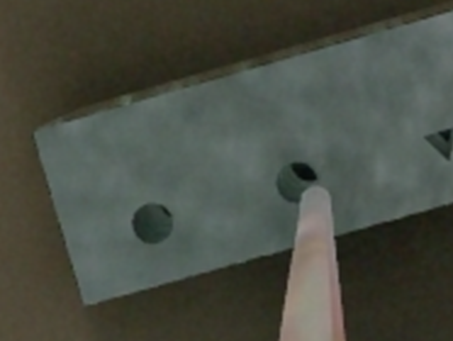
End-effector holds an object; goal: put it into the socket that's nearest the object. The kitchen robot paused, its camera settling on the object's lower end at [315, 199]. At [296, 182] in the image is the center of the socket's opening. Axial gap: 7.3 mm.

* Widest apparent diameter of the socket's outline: 42 px
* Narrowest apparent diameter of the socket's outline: 41 px
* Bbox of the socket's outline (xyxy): [276, 162, 317, 203]
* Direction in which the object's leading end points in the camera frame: [-0.02, -0.04, 1.00]
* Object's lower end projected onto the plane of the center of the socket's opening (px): [319, 192]
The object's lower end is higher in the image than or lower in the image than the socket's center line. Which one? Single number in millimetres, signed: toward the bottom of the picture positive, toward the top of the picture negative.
+1.6
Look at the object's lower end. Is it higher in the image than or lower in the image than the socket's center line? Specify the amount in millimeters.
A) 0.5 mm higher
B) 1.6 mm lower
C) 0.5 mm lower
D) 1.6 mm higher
B
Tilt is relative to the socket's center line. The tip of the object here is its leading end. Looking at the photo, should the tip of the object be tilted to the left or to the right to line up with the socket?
To the right.
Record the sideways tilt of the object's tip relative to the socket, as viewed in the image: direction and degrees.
Left, 4°
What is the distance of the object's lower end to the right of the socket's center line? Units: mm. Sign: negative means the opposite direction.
+3.8
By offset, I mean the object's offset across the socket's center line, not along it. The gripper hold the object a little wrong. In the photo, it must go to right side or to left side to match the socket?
Left side
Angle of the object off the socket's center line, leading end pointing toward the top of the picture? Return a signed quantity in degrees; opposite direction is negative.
-1
